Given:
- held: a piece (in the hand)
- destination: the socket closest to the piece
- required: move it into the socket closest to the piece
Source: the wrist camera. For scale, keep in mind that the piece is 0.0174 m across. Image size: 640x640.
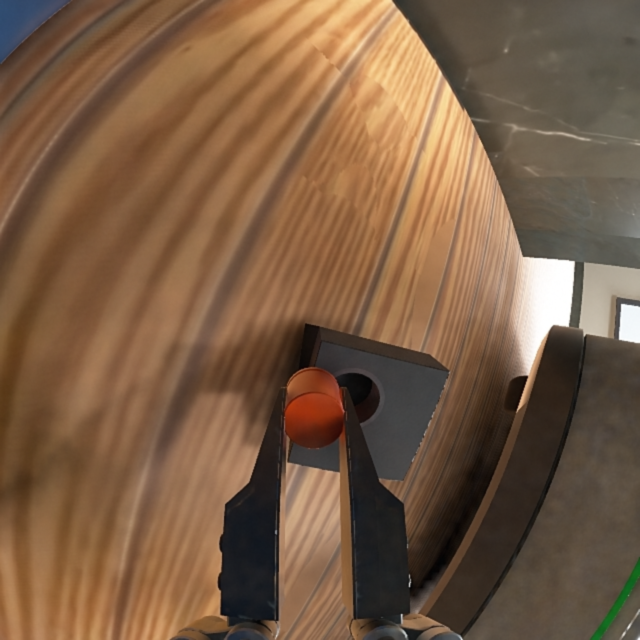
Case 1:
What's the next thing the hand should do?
Swing the piece's tail end 5 degrees away from the camera, pivoting on its leading end. Shift the piece 12.2 mm right and 5.2 mm away from the camera. Then push it straight in.
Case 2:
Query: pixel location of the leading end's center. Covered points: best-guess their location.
(312, 392)
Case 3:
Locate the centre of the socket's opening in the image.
(351, 400)
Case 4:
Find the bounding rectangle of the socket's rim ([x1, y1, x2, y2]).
[321, 372, 379, 425]
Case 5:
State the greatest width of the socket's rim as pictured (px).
59
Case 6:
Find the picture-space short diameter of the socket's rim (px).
52
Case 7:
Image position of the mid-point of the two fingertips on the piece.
(313, 387)
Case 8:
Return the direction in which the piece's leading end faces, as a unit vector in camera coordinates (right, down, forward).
[-0.04, -0.09, 1.00]
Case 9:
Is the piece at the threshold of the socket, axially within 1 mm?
yes
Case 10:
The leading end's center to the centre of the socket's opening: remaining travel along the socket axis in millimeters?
0.8 mm
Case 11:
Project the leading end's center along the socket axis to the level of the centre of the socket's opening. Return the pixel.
(312, 391)
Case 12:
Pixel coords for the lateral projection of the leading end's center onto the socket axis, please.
(351, 401)
